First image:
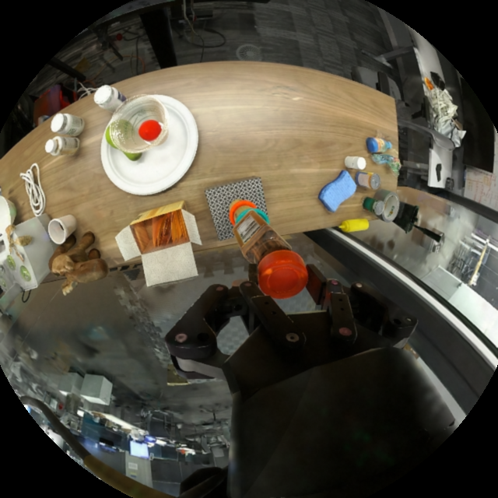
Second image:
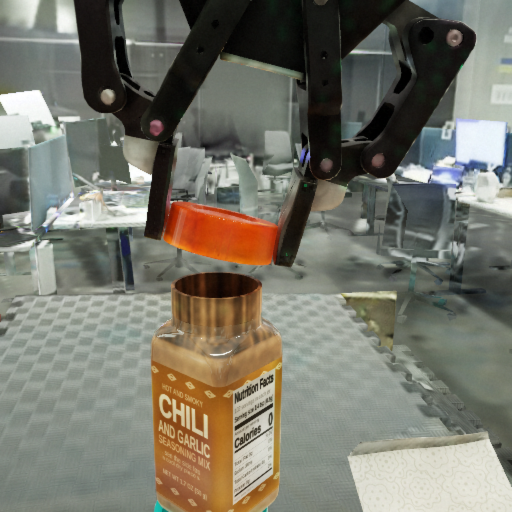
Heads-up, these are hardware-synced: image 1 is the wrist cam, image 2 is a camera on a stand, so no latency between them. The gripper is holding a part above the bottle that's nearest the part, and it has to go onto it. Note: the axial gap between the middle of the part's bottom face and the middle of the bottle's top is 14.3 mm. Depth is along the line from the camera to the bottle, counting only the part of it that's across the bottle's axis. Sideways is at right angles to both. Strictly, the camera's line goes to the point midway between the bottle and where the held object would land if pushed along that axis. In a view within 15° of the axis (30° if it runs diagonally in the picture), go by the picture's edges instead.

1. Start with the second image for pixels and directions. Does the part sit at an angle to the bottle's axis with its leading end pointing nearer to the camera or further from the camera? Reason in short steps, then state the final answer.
Leading end at (217, 250)
10 mm back along its center line: (222, 226)
If it were straight, that would be at (217, 225)
The difference has a component of 0.4 px further from the camera
At about 0.51 px/mm, that's 0.4 / 0.51 = 0.8 mm
Its tail end leans asin(0.8 / 10) = 5° that way, so its leading end points nearer to the camera
So: nearer
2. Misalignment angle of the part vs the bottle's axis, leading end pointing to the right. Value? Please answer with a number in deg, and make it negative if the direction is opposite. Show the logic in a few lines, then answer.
Leading end at (217, 250)
10 mm back along its center line: (222, 226)
If it were straight, that would be at (217, 225)
The difference has a component of 5.6 px to the right
At about 2.5 px/mm, that's 5.6 / 2.5 = 2.2 mm
Its tail end leans asin(2.2 / 10) = 13° that way, so its leading end points to the left
So: -13
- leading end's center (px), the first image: (281, 270)
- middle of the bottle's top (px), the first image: (276, 262)
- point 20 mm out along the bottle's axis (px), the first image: (283, 273)
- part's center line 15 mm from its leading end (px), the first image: (283, 281)
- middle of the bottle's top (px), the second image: (217, 284)
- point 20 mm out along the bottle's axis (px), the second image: (216, 236)
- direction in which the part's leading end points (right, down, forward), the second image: [-0.23, 0.96, 0.15]
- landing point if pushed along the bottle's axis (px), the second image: (217, 283)
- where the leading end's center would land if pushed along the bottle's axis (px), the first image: (275, 263)
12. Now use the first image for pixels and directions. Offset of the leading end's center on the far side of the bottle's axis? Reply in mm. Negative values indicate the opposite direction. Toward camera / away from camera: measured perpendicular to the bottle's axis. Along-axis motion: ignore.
0.3
